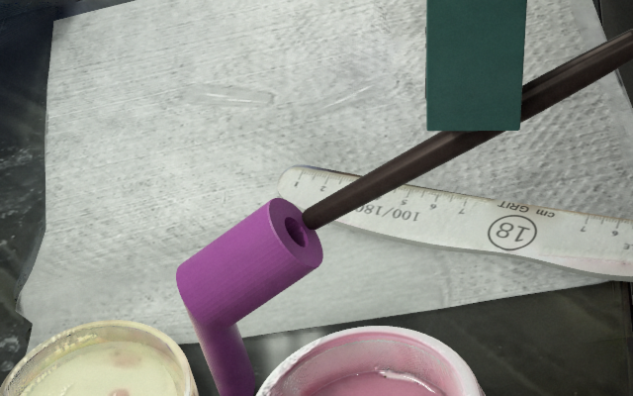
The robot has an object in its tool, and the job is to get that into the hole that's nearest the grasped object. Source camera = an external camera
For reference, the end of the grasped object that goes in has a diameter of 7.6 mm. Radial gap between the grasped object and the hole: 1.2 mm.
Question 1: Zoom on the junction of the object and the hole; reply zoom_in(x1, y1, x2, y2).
zoom_in(230, 130, 370, 270)
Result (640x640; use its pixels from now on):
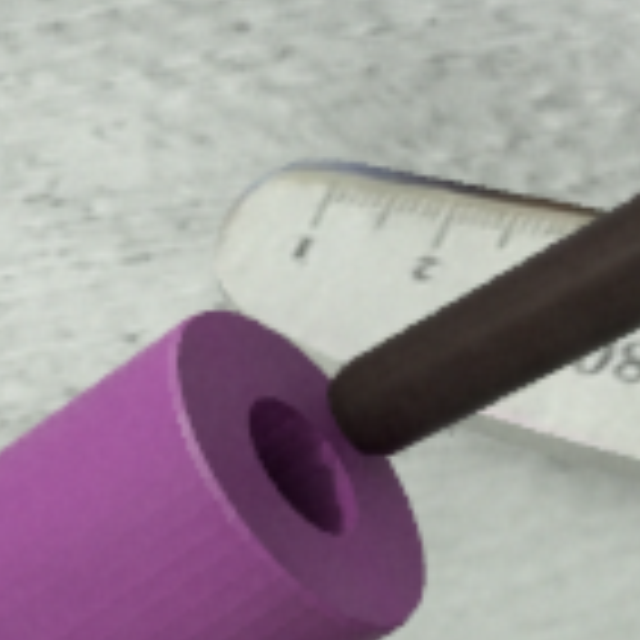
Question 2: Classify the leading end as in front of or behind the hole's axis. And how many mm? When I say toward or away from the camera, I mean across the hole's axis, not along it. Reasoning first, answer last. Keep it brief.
Leading end at (345, 422), hole at (303, 466)
Gap along the axis ≈ 0.2 mm
Pushed straight in, it lands at (343, 423)
Its miss has a component of 57.4 px away from the viewer
Scale that way ≈ 6.79 px/mm
Offset = 57.4 / 6.79 = 8.5 mm
Final answer: 8.5 mm behind
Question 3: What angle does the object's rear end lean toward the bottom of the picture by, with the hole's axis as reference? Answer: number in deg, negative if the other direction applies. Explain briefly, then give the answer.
Leading end at (345, 422)
10 mm back along its center line: (474, 351)
If it were straight, that would be at (465, 338)
The difference has a component of 16.1 px toward the bottom of the picture
At about 16.07 px/mm, that's 16.1 / 16.07 = 1.0 mm
Its rear end leans asin(1.0 / 10) = 6° that way, so its leading end points toward the top of the picture
Final answer: 6
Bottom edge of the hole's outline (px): (349, 532)
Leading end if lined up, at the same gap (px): (304, 464)
